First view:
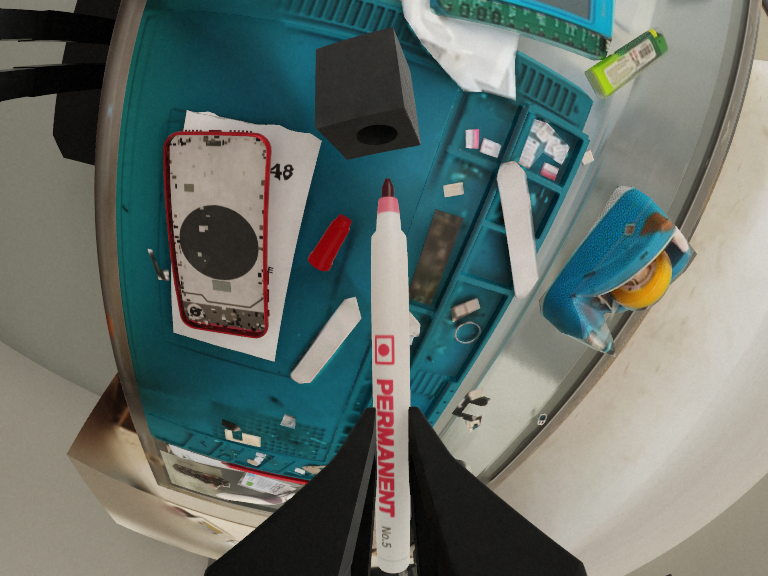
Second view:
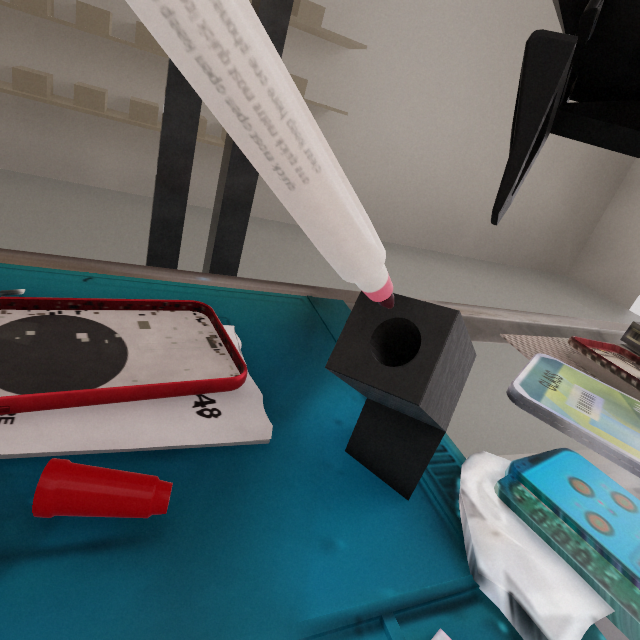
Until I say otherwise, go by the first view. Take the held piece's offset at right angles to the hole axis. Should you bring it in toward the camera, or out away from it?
Out away from it
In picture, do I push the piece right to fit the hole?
No
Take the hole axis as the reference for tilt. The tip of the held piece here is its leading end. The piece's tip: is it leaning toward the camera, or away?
away
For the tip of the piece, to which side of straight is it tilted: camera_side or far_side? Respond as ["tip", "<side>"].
["tip", "far_side"]
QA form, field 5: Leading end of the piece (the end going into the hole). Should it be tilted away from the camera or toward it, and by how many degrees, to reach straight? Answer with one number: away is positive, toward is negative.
-2.1°
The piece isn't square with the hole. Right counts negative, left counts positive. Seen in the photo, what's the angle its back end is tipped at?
3.5°
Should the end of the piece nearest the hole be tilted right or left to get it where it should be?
left
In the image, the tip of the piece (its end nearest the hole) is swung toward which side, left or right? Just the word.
right
